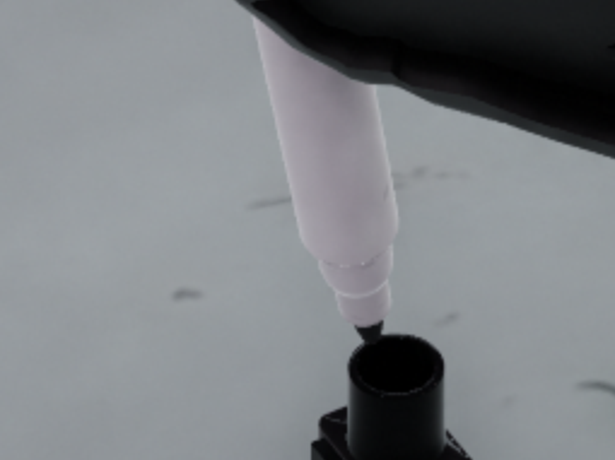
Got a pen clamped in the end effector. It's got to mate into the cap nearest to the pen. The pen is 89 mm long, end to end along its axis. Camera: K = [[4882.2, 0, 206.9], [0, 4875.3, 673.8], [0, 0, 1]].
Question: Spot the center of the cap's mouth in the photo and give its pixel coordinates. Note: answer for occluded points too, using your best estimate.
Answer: (396, 365)
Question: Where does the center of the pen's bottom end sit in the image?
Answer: (371, 336)
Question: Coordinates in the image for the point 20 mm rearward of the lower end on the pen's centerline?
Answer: (347, 214)
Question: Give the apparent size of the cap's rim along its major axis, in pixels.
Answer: 78 px
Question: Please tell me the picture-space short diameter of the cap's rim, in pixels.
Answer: 54 px
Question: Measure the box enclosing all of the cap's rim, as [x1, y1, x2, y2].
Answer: [357, 339, 435, 392]
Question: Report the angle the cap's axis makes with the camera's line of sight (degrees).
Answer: 46.4°
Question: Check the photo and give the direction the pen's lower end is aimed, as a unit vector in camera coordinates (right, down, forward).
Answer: [0.14, 0.50, 0.86]
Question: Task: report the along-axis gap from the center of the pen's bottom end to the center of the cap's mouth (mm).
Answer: 3 mm
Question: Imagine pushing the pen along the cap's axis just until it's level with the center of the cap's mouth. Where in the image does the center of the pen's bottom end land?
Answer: (371, 362)
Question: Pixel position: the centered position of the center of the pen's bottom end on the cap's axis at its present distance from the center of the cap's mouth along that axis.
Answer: (396, 339)
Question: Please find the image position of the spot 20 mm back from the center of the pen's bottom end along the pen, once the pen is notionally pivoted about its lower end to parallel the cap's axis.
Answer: (370, 177)
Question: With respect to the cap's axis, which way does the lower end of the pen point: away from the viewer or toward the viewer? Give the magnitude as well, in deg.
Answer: Away, 12.7°
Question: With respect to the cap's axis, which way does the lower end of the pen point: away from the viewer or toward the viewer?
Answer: Away
